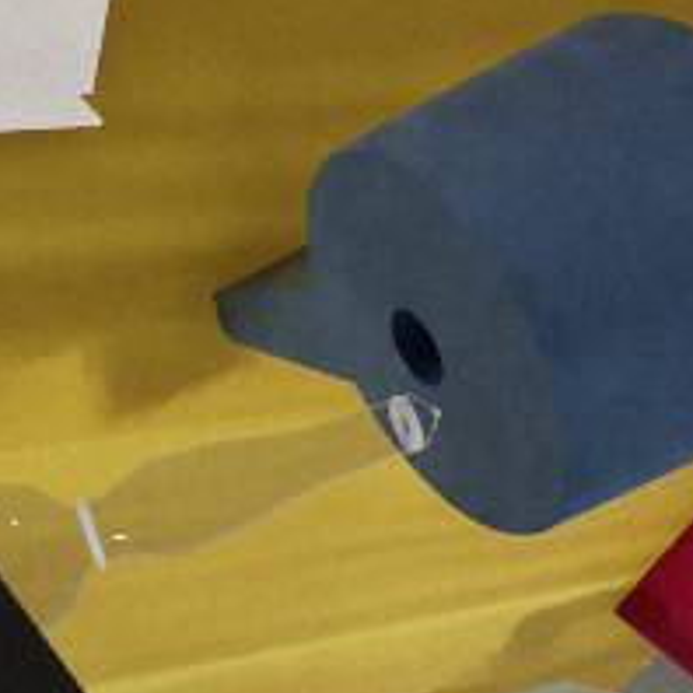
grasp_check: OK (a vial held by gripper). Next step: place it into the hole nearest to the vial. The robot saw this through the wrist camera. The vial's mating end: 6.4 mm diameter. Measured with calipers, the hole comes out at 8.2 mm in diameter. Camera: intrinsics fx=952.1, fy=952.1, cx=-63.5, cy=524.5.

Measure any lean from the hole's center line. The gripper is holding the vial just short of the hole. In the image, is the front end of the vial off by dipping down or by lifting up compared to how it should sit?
down
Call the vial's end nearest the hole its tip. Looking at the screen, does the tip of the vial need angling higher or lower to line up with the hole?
Higher
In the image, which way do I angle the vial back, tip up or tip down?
Tip up
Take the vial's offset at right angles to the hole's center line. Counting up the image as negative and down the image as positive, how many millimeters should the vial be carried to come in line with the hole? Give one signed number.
-6 mm
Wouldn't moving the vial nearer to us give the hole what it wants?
No
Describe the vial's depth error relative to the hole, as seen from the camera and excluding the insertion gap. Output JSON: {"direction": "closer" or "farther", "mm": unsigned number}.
{"direction": "closer", "mm": 7}
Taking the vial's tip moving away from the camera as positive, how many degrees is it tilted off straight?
-3°
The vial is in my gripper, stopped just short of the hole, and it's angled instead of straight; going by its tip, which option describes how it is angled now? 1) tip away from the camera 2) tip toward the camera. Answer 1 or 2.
2
